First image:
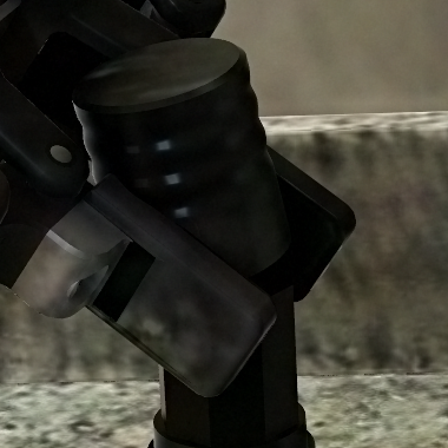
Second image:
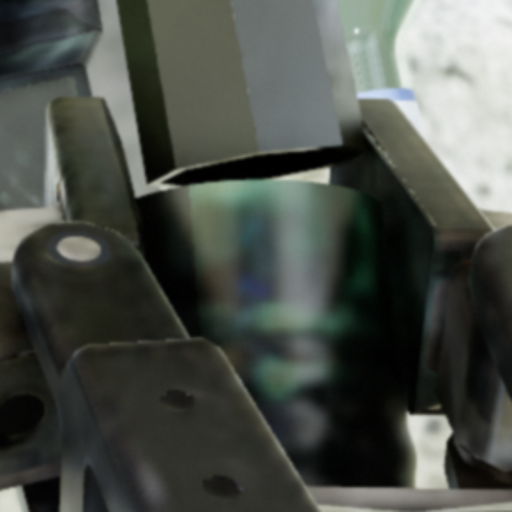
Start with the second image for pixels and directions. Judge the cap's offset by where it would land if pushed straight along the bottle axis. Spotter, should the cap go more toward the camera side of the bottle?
No
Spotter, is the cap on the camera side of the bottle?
Yes
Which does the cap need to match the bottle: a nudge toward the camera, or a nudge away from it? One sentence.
It needs a nudge away from the camera.
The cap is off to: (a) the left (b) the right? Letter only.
a
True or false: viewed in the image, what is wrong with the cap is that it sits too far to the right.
False
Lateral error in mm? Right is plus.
-3 mm
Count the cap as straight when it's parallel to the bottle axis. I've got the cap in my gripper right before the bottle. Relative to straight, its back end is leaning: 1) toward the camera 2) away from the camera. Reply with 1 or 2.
1
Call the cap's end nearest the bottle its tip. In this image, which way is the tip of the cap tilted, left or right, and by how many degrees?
Right, 5 degrees
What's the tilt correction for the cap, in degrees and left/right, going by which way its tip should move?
5° left
